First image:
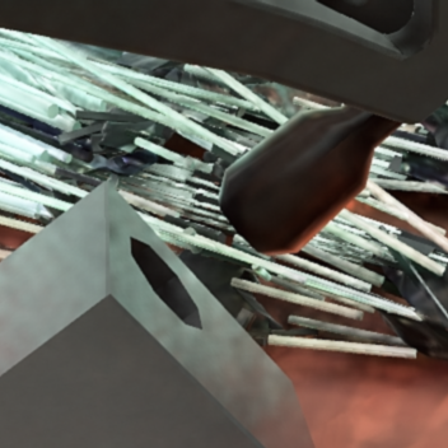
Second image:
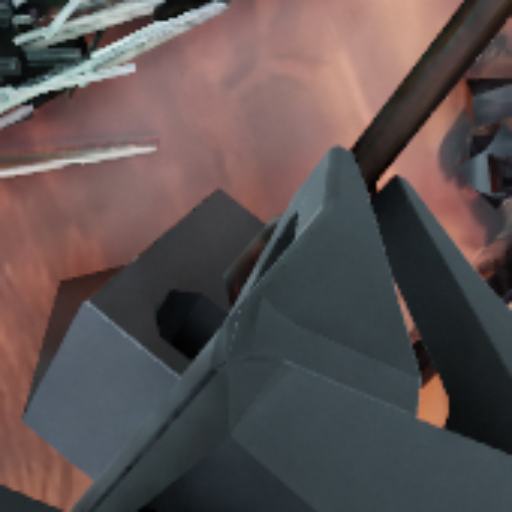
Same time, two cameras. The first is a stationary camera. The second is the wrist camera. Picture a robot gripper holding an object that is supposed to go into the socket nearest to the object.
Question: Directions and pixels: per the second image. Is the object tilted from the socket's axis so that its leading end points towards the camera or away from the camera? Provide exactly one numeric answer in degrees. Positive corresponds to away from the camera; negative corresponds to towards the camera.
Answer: 6

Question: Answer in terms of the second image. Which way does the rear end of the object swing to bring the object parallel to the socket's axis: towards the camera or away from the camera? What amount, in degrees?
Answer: 6 deg away

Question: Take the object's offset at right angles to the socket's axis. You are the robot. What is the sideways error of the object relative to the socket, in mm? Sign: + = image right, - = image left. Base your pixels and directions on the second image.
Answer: +7.5 mm

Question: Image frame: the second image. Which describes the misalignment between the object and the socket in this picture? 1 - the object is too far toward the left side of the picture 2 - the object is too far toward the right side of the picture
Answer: 2

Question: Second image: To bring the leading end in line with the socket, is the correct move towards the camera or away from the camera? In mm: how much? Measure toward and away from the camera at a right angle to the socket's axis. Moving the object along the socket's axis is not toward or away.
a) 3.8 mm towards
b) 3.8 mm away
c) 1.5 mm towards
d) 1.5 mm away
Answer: b
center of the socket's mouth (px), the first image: (166, 283)
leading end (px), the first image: (243, 227)
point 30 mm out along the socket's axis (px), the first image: (302, 181)
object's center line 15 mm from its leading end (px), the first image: (311, 167)
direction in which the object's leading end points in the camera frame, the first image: [-0.76, 0.62, 0.20]
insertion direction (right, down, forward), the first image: [-0.80, 0.58, 0.12]
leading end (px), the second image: (254, 303)
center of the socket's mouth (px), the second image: (196, 325)
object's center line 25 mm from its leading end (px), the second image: (312, 230)
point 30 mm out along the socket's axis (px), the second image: (257, 234)
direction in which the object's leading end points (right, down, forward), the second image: [-0.49, 0.65, 0.58]
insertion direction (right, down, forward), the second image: [-0.49, 0.71, 0.50]
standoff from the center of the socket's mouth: 18.0 mm
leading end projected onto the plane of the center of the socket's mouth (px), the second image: (217, 355)
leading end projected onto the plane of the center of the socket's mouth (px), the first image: (157, 291)

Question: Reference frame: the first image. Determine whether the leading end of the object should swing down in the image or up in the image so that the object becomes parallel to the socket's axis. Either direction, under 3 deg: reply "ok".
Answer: up
